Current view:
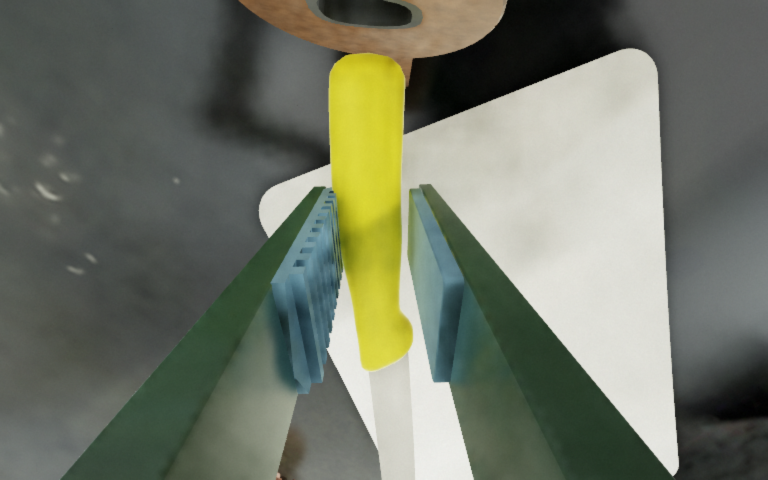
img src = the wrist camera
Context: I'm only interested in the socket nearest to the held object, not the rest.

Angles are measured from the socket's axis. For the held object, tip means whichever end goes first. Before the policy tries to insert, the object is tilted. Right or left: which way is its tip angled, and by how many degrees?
Left, 9 degrees

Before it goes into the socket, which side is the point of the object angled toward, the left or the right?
It's angled toward the left.

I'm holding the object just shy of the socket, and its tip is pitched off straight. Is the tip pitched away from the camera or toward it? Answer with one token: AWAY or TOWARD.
AWAY
